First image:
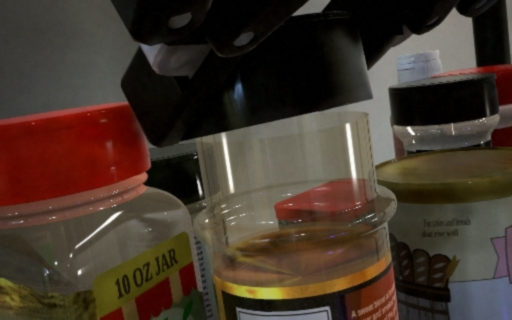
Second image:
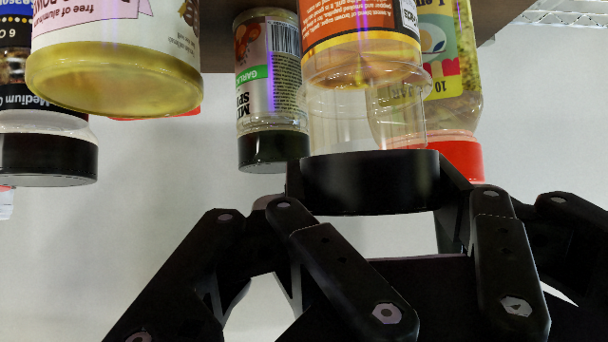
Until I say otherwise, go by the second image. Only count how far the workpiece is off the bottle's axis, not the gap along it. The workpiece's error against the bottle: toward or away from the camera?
Away
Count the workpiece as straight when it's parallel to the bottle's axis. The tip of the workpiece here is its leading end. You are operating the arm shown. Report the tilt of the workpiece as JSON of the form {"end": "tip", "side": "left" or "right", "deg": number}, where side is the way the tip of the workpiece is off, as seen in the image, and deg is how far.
{"end": "tip", "side": "right", "deg": 2}
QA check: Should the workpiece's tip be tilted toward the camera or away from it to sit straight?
The tip should be tilted 7° away from the camera.
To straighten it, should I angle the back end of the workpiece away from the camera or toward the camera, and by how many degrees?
Toward the camera, 7 degrees
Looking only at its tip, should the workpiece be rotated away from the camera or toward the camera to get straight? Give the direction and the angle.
Away from the camera, 7°
